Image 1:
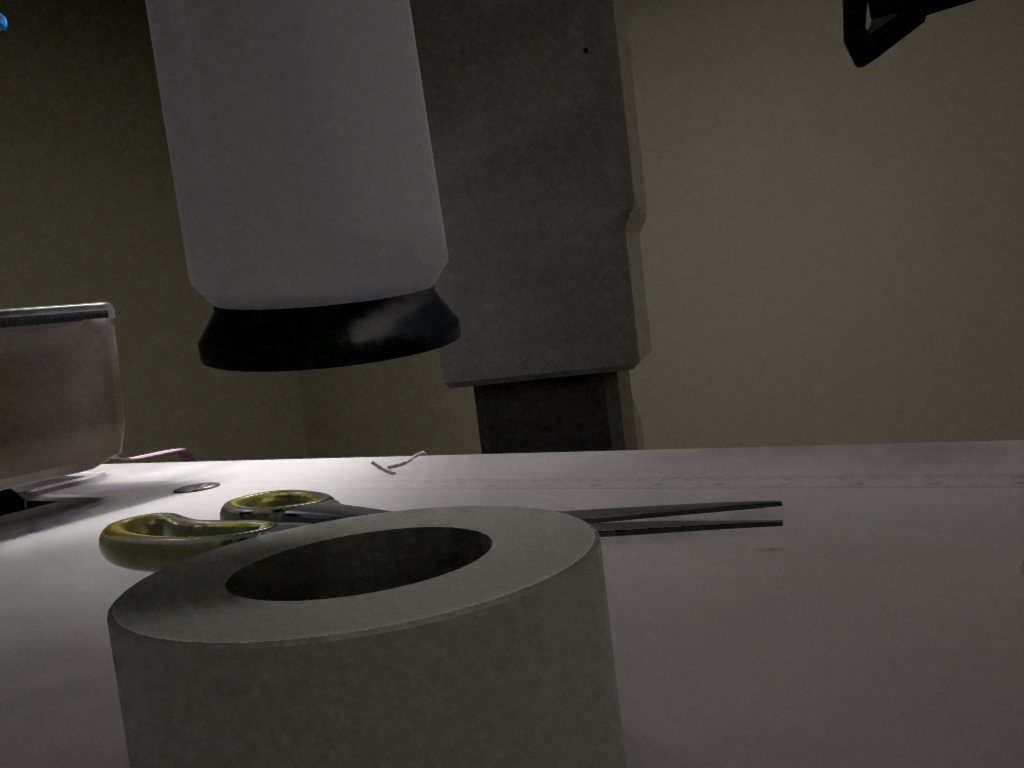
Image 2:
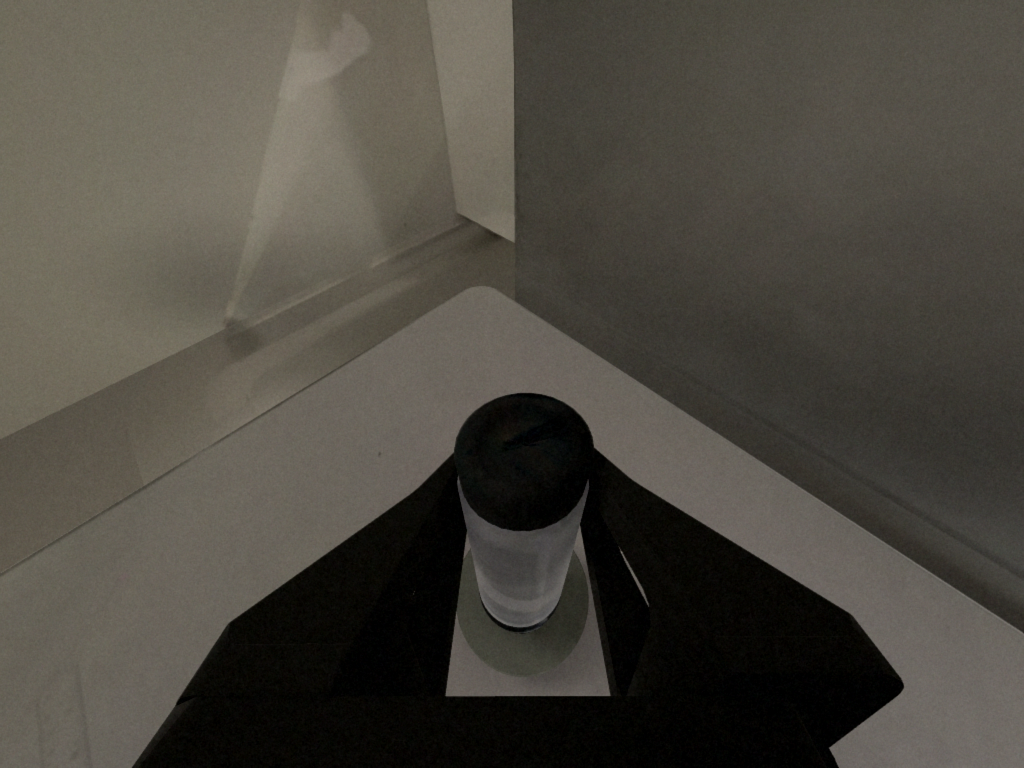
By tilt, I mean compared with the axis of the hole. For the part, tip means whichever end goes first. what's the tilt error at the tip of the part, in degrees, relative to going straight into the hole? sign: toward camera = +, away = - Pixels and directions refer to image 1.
-8°

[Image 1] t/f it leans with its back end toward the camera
true
